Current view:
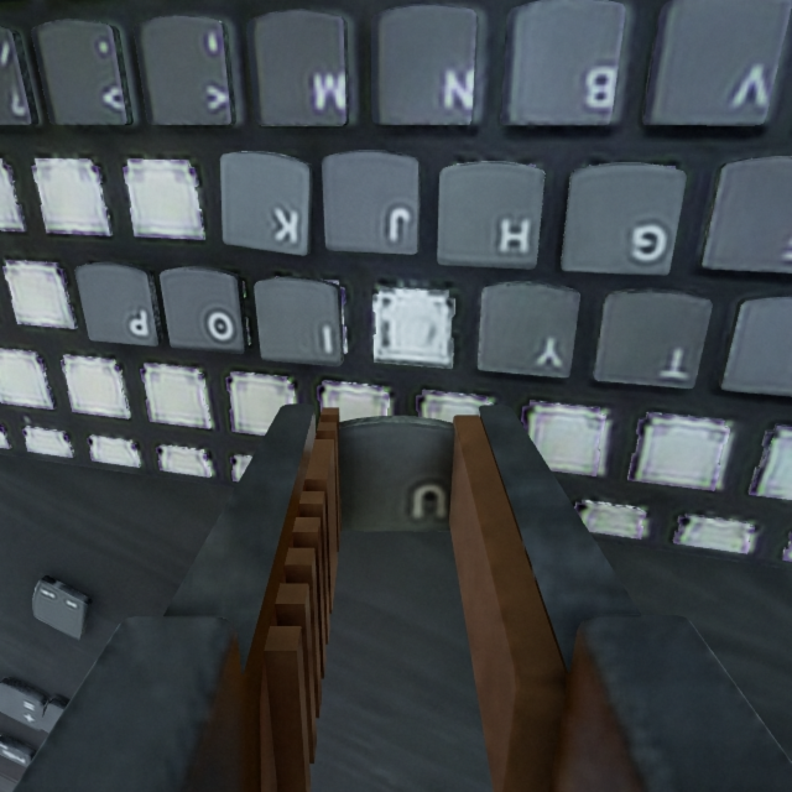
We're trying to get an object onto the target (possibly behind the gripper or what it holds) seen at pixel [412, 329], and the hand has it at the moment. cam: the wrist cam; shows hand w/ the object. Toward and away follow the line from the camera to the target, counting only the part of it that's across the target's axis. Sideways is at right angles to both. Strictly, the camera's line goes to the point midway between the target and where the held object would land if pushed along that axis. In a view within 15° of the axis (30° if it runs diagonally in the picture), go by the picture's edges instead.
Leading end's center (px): (395, 471)
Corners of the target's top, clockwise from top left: (372, 287), (455, 292), (452, 369), (373, 362)
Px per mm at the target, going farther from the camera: 5.6
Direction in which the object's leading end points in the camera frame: [-0.02, -0.41, 0.91]
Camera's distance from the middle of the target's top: 10.1 cm
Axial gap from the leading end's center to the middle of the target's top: 33 mm
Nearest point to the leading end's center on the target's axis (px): (353, 409)
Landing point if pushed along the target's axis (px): (441, 374)

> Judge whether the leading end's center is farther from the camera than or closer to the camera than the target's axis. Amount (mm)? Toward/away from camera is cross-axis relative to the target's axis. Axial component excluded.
Farther, 5 mm

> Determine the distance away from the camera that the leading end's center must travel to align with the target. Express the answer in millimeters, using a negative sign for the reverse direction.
-5

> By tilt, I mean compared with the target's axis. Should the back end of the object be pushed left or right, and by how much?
Left, 13°

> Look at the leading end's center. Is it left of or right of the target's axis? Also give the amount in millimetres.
Right, 8 mm

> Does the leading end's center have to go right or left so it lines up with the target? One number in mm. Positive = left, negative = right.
8

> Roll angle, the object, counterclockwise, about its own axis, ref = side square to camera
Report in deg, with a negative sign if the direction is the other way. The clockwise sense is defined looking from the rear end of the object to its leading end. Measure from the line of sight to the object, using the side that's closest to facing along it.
-3

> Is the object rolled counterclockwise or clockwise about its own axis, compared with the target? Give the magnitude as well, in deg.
Clockwise, 1 degree
